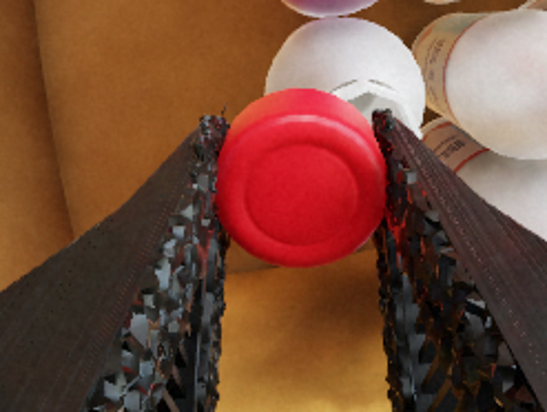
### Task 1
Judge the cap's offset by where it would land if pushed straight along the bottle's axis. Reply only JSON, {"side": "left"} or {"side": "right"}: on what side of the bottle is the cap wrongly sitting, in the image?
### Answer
{"side": "left"}
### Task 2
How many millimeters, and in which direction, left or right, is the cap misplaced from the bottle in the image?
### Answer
15.1 mm, left
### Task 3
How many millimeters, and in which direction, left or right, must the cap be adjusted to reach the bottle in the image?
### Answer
15.1 mm, right
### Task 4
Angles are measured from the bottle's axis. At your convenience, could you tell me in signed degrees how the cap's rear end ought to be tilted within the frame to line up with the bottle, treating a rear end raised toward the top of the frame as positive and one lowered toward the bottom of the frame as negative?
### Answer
+6.5°
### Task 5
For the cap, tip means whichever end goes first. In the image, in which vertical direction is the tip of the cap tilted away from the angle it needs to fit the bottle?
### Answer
Up
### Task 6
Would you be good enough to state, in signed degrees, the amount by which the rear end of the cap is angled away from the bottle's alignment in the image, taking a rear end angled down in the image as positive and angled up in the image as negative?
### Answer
+6.5°
